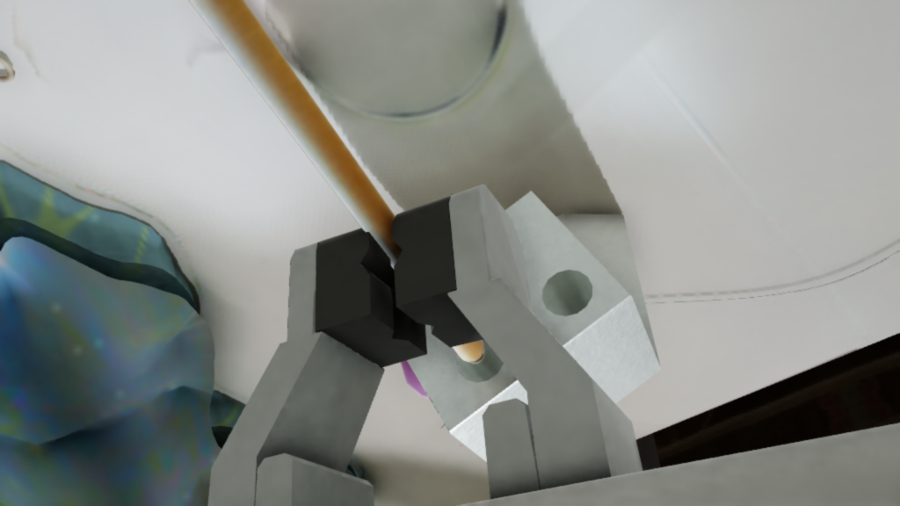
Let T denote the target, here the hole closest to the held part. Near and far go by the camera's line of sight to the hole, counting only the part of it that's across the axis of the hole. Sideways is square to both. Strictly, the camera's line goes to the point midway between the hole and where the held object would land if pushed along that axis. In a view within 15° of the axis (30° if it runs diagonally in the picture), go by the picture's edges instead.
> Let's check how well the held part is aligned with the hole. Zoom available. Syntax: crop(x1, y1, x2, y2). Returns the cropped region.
crop(430, 310, 530, 410)
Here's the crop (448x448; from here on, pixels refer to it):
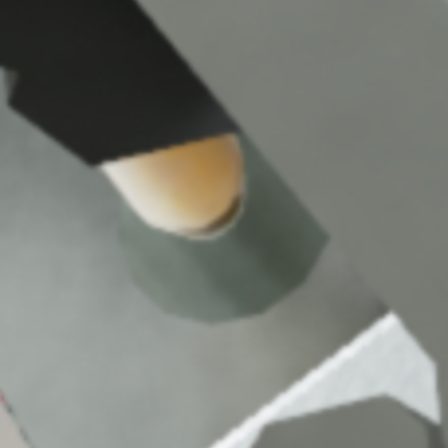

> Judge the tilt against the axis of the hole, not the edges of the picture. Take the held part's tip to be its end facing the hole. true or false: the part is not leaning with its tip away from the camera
true

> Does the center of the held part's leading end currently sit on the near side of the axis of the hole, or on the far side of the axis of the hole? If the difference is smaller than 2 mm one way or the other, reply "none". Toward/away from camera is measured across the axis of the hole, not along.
none
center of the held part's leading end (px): (209, 207)
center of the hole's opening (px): (226, 213)
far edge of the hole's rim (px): (159, 140)
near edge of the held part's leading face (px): (237, 236)
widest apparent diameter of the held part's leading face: 105 px
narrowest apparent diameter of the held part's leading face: 77 px
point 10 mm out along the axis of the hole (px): (139, 117)
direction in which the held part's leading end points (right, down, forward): [0.42, 0.64, 0.64]
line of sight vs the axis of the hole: 31.0°
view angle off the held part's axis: 42.1°
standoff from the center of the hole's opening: 1.9 mm
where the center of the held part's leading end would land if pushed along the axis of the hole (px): (225, 224)
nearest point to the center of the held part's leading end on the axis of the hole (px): (210, 196)
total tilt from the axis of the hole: 11.4°
